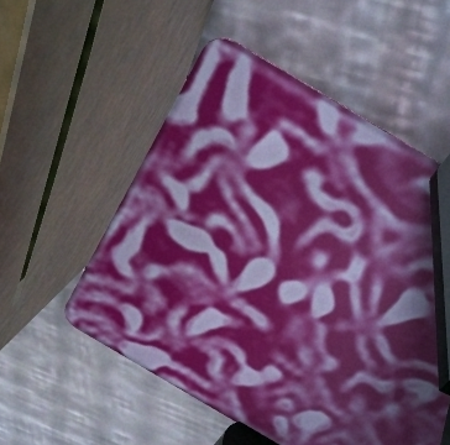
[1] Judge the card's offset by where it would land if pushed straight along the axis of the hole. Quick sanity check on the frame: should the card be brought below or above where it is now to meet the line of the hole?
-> Above

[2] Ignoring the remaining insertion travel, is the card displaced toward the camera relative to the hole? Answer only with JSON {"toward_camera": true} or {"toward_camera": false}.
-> {"toward_camera": false}

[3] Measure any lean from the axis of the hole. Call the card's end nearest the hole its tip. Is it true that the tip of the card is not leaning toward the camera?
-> No

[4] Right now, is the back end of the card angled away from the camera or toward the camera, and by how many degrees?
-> Away from the camera, 12 degrees
